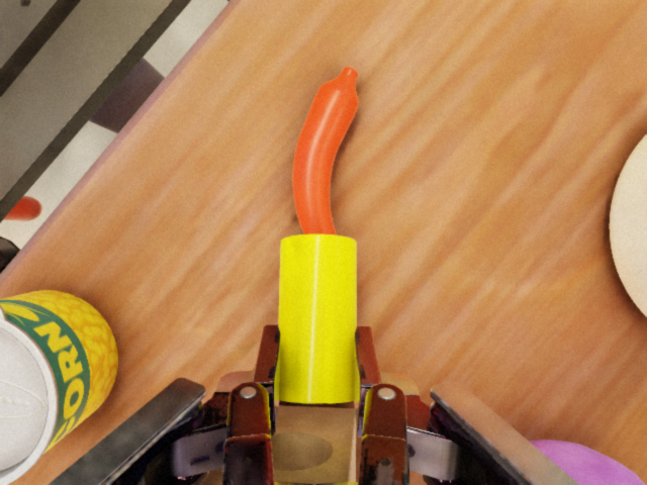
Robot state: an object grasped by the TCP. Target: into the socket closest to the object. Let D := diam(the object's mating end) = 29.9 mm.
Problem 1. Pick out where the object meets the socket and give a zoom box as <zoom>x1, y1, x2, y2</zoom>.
<zoom>180, 150, 510, 480</zoom>
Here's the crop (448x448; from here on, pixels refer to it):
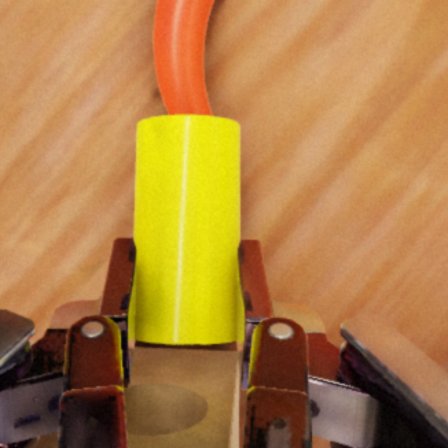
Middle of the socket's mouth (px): [151, 407]
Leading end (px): [185, 337]
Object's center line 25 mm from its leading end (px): [186, 244]
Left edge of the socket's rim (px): [94, 408]
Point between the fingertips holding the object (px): [186, 265]
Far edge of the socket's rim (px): [153, 383]
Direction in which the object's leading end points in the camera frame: [-0.01, 0.98, -0.19]
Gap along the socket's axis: 19.5 mm
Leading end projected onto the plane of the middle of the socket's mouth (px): [185, 407]
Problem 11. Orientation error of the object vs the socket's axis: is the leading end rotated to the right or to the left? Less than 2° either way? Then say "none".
none
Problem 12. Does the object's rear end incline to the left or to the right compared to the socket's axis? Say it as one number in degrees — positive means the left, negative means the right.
-1
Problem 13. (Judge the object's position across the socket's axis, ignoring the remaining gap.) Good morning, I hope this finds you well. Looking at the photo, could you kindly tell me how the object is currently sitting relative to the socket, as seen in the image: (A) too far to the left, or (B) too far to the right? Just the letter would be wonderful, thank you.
B
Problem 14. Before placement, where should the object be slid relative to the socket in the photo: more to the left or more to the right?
It should be slid more to the left.
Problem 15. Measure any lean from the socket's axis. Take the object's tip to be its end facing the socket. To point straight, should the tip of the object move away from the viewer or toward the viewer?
away
